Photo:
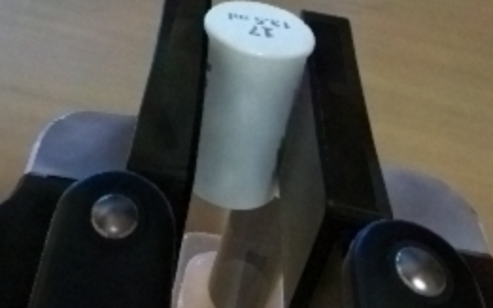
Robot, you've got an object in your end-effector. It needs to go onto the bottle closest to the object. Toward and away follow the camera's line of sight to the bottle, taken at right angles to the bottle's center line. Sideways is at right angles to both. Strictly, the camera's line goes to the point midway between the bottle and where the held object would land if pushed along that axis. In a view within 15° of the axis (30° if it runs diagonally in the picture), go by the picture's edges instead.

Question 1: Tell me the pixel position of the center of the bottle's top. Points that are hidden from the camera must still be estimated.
[264, 222]
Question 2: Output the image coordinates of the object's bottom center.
[227, 170]
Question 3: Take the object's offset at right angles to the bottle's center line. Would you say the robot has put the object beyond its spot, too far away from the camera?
No
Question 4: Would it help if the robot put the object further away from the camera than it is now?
Yes
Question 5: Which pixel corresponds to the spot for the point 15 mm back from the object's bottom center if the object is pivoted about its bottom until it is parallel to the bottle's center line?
[245, 109]
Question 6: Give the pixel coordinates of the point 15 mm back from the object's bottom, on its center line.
[244, 94]
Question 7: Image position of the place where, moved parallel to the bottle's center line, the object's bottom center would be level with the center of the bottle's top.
[210, 231]
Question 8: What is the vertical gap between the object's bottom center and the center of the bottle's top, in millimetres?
18
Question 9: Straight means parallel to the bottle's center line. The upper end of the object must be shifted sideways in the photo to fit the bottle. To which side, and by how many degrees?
Right, 4°
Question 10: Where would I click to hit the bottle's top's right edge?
[299, 237]
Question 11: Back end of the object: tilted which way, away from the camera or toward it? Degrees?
Away from the camera, 12°
